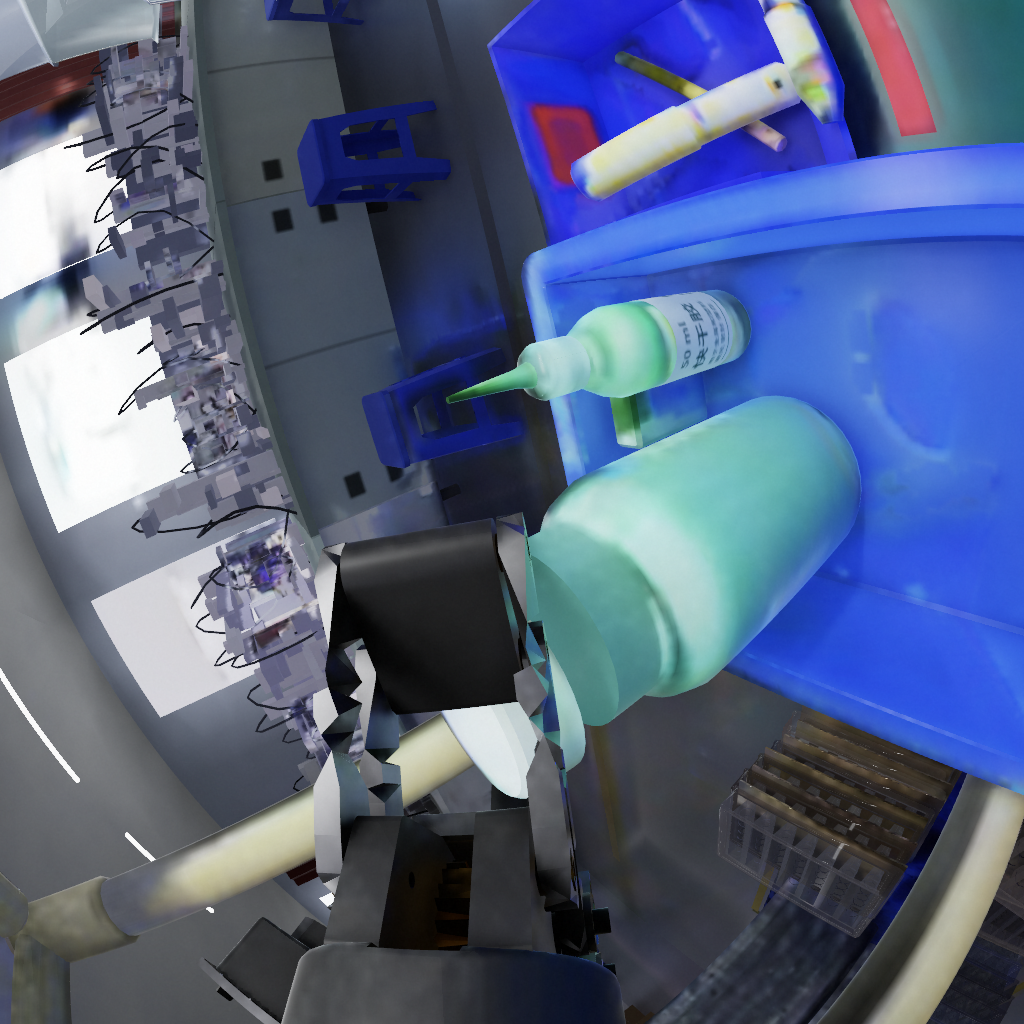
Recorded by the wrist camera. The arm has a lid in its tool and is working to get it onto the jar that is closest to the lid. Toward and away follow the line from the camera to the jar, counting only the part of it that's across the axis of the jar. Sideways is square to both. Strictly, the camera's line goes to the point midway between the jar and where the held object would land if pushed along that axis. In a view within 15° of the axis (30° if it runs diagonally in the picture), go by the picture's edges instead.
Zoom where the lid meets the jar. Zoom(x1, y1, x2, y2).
zoom(340, 480, 680, 820)
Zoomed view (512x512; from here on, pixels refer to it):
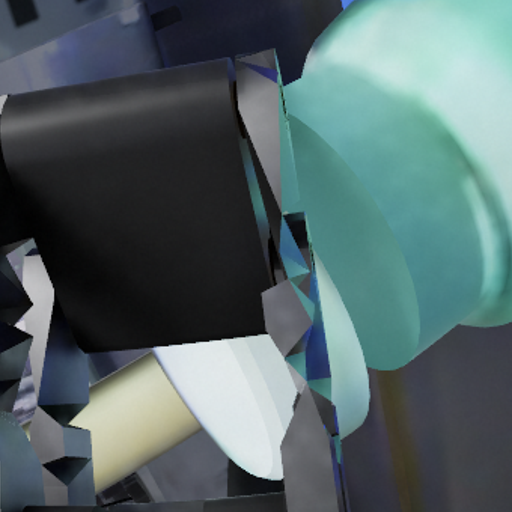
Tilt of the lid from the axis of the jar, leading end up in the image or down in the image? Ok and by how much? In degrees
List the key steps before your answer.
Leading end at [261, 295]
10 mm back along its center line: [220, 318]
If it were straight, that would be at [221, 320]
The difference has a component of 1.6 px up in the image
At about 4.99 px/mm, that's 1.6 / 4.99 = 0.3 mm
Its tail end leans asin(0.3 / 10) = 2° that way, so its leading end points down in the image
=> 2° down
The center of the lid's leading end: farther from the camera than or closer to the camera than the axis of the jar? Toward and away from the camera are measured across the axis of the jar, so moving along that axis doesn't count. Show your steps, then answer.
Leading end at [261, 295], jar at [311, 243]
Gap along the axis ≈ 11.2 mm
Pushed straight on, it lands at [305, 268]
Its miss has a component of 18.5 px farther from the camera
Scale that way ≈ 1.91 px/mm
Offset = 18.5 / 1.91 = 9.7 mm
=> farther
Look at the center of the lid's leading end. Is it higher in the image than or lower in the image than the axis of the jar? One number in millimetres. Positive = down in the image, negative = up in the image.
3.7
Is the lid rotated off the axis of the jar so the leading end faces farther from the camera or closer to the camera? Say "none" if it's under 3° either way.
none
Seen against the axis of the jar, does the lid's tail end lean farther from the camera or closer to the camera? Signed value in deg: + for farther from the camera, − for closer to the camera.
-1
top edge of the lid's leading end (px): [182, 156]
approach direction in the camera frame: [0.81, -0.38, 0.46]
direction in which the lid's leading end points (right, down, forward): [0.82, -0.34, 0.46]
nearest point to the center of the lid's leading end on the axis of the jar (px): [265, 271]
